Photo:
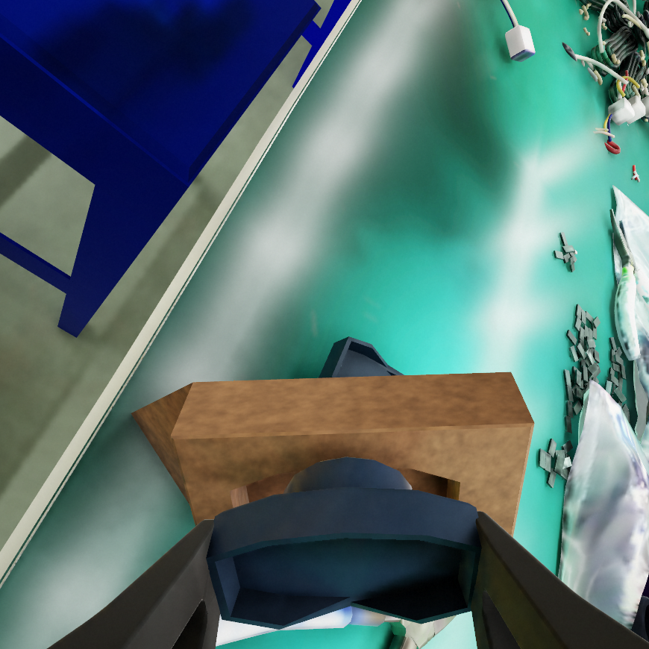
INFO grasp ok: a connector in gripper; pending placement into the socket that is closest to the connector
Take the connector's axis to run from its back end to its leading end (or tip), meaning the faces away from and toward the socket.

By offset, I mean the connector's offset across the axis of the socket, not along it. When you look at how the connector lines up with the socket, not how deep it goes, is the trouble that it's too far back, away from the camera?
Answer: No
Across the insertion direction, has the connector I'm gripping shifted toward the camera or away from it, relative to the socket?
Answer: It has shifted toward the camera.
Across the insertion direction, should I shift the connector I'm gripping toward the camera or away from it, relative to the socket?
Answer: I should shift it away from the camera.
